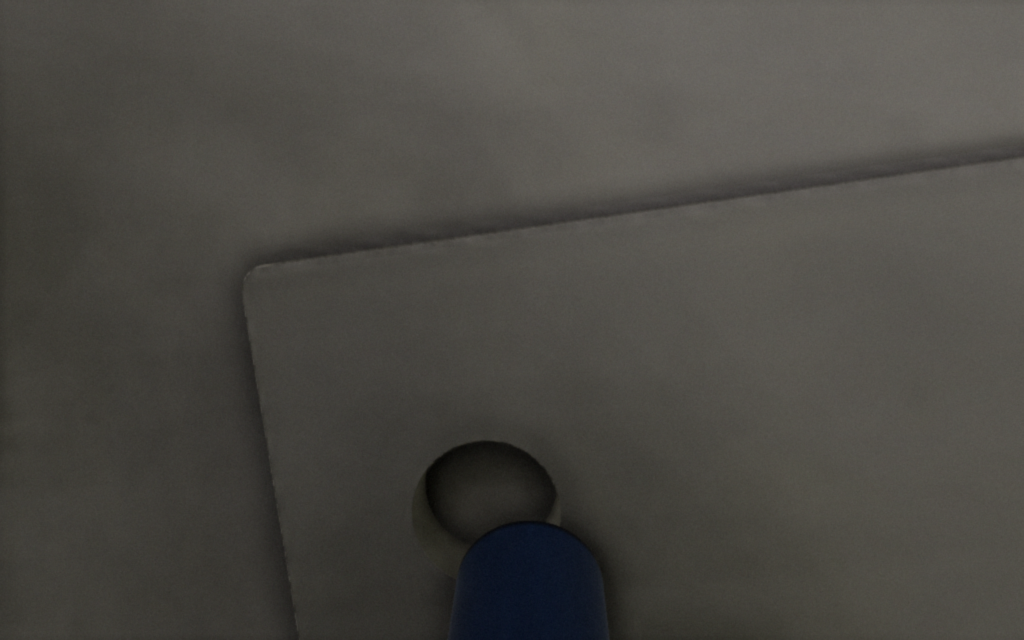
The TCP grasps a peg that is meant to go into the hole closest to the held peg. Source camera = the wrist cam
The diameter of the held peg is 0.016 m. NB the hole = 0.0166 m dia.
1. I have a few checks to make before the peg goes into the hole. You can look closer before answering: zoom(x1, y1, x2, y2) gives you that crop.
zoom(300, 220, 720, 640)
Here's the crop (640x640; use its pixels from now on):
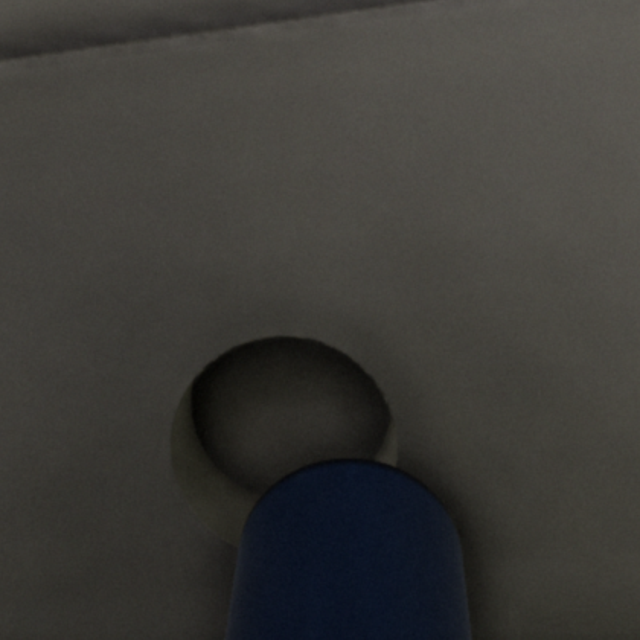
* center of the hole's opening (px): (283, 447)
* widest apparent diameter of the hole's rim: 225 px
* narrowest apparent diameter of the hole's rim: 217 px
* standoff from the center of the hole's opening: 5.0 mm
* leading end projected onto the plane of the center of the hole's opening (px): (350, 531)

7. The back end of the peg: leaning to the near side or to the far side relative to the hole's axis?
far side
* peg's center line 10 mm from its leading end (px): (348, 637)
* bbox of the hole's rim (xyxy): [171, 337, 396, 556]
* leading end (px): (350, 555)
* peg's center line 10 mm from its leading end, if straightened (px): (349, 609)

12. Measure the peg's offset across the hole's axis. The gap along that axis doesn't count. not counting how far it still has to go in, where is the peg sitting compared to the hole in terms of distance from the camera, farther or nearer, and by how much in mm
farther, 6.1 mm

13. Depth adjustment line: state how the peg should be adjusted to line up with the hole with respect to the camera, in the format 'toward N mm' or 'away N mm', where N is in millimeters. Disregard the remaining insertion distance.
toward 6.1 mm
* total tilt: 11°
